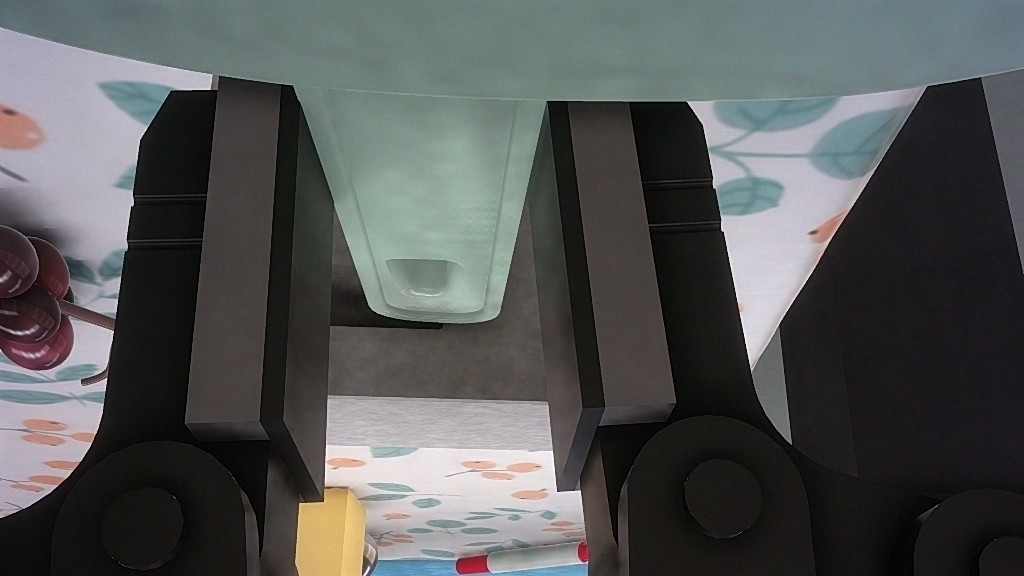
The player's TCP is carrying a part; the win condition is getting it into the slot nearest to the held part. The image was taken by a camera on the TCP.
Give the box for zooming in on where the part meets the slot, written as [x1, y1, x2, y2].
[230, 0, 650, 420]
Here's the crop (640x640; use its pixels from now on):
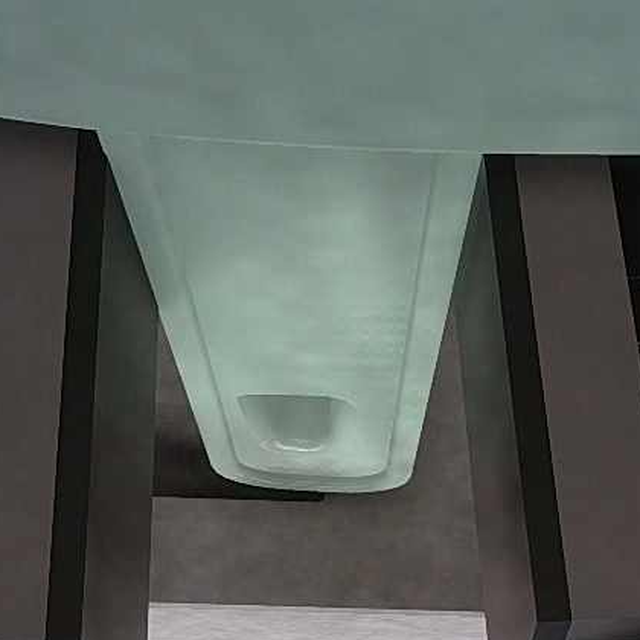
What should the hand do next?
Tilt the part's rear end 8 deg away from the camera, pivoting on its leading end. Shift the part 9.2 mm left and 1.2 mm away from the camera. Then push it straight in.
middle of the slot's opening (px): [219, 451]
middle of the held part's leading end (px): [313, 453]
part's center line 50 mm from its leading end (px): [321, 257]
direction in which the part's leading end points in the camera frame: [-0.08, 0.27, 0.96]
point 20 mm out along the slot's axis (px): [206, 361]
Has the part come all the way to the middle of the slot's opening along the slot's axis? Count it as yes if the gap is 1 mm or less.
yes
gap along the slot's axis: 0.5 mm
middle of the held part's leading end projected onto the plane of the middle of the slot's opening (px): [313, 455]
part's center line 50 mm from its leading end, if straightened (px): [314, 170]
